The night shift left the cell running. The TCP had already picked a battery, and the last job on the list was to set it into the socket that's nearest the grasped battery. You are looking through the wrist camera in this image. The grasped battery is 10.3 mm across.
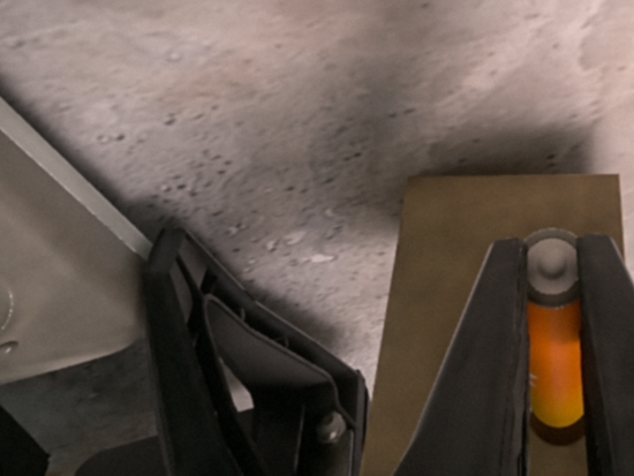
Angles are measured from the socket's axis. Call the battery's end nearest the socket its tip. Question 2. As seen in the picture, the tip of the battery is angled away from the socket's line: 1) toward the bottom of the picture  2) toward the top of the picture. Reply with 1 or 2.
1
